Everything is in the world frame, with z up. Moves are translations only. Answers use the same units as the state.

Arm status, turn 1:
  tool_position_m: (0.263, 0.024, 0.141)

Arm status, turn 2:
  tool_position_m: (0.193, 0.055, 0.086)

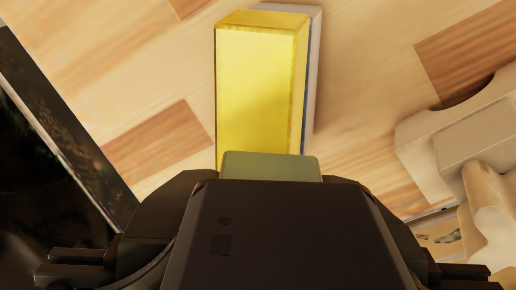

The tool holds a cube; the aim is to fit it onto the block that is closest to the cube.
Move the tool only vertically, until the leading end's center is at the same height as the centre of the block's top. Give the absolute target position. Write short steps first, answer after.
Now at (0.193, 0.055, 0.086)
Move by (0.000, 0.000, -0.021)
x: 0.193 + 0.000 = 0.193
y: 0.055 + 0.000 = 0.055
z: 0.086 - 0.021 = 0.065
So: (0.193, 0.055, 0.065)
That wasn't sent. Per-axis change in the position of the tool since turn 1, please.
(-0.070, 0.031, -0.055)
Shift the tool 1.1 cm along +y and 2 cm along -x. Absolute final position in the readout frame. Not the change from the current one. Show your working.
Now at (0.193, 0.055, 0.086)
Move by (-0.020, 0.011, 0.000)
x: 0.193 - 0.020 = 0.173
y: 0.055 + 0.011 = 0.066
z: 0.086 + 0.000 = 0.086
So: (0.173, 0.066, 0.086)
